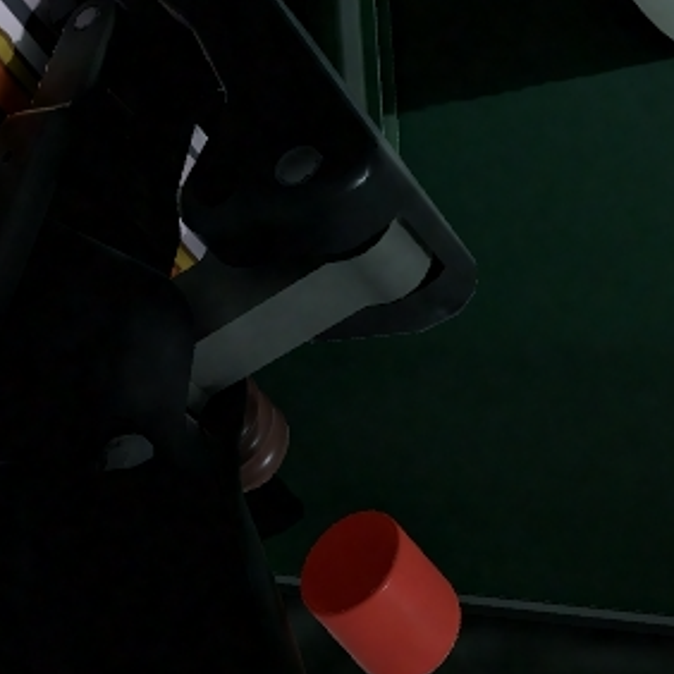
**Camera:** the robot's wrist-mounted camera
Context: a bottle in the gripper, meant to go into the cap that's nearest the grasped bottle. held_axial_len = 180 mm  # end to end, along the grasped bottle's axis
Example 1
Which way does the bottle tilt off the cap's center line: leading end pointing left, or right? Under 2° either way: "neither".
neither
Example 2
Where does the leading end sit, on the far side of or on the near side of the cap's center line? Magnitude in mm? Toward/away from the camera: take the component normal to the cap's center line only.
far side, 9 mm
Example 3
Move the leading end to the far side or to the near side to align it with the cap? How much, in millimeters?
near side, 9 mm
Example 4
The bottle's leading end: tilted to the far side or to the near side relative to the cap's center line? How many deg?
far side, 14°
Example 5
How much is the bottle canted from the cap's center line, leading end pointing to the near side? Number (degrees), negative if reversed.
-14
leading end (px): (247, 450)
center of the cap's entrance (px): (348, 560)
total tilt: 14°
